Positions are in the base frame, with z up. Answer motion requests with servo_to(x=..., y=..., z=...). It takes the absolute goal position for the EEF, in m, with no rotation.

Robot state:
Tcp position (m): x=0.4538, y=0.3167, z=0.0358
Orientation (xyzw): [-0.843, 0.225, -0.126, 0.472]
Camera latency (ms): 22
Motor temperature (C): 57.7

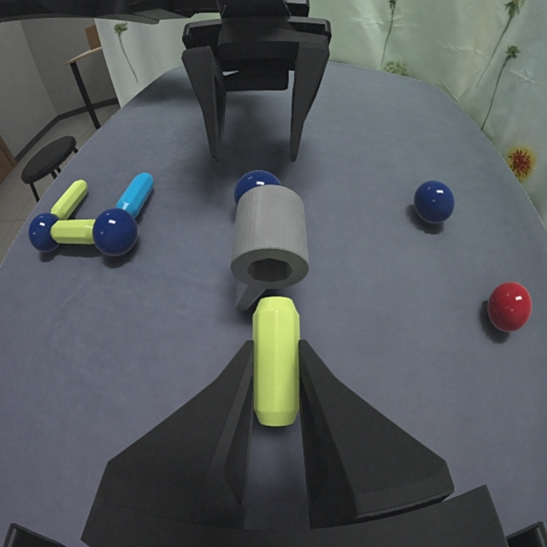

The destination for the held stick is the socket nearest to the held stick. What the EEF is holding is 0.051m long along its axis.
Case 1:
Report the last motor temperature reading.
57.7 C
